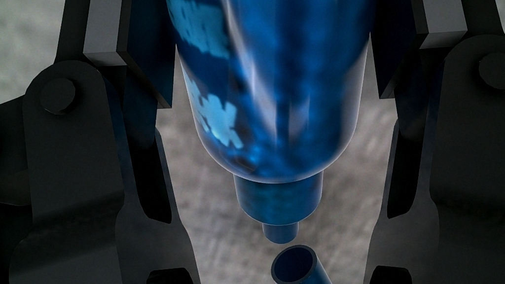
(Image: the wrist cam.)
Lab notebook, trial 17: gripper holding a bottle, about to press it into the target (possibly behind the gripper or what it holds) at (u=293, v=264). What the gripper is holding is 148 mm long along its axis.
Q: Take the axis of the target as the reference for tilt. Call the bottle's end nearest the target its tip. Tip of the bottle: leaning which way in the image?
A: Left
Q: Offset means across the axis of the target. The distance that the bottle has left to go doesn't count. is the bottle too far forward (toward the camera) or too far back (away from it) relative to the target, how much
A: too far back, 1.3 mm
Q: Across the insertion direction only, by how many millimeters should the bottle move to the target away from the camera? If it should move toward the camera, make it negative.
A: -1.3 mm
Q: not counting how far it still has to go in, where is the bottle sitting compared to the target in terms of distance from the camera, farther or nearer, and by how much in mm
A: farther, 1.3 mm
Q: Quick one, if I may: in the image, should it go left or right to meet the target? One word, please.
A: left
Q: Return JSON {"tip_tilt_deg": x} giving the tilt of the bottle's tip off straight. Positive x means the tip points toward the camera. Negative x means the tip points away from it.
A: {"tip_tilt_deg": -19}
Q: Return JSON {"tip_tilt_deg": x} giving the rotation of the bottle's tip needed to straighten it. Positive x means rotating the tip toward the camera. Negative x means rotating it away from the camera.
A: {"tip_tilt_deg": 19}
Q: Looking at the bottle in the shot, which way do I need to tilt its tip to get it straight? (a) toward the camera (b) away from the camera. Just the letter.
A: a
